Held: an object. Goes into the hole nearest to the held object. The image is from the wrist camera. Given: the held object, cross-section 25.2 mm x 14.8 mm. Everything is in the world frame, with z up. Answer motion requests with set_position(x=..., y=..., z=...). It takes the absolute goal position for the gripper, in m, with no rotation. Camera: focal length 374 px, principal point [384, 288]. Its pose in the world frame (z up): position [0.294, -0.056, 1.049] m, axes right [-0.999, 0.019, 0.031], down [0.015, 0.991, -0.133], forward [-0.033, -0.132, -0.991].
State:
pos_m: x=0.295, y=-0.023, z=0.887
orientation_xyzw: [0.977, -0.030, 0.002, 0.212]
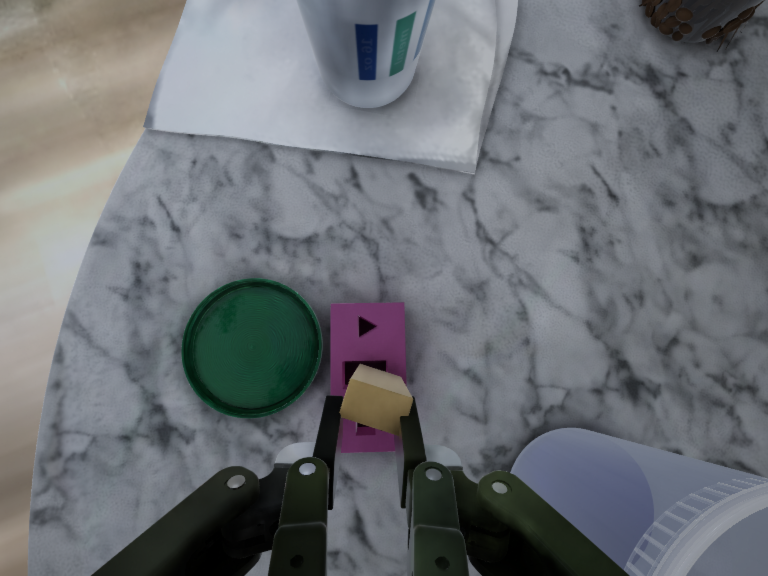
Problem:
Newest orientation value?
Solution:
[0.977, -0.030, 0.002, 0.212]

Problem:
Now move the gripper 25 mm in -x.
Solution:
set_position(x=0.270, y=-0.023, z=0.887)
